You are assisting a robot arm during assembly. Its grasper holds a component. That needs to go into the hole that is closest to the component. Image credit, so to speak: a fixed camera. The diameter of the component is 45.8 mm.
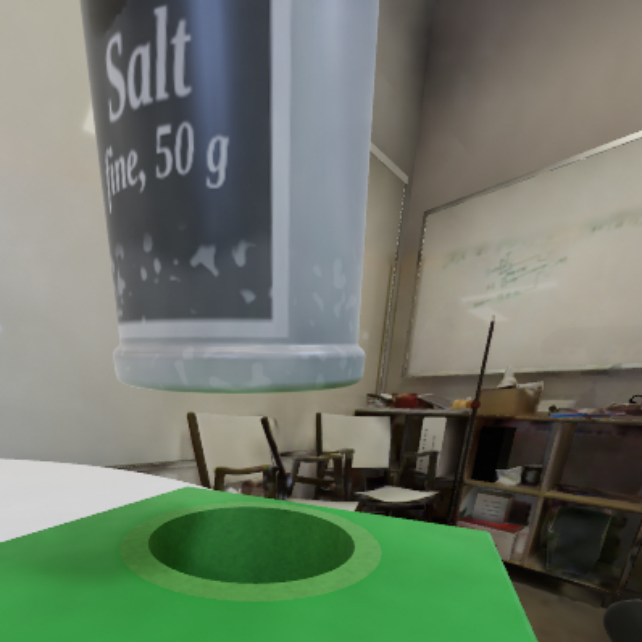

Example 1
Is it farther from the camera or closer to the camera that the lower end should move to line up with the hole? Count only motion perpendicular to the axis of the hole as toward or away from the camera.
Farther

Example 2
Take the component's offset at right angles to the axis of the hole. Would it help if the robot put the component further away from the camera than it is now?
Yes

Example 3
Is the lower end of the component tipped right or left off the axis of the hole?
Right

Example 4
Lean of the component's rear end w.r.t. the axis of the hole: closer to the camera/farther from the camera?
Closer
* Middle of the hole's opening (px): (252, 534)
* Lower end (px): (242, 379)
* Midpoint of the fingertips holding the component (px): (227, 89)
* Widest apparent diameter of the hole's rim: 207 px
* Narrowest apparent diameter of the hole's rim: 77 px
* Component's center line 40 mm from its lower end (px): (234, 85)
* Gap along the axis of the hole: 33.8 mm
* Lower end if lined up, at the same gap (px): (256, 381)
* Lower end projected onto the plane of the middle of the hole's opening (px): (241, 539)
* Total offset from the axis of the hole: 4.2 mm
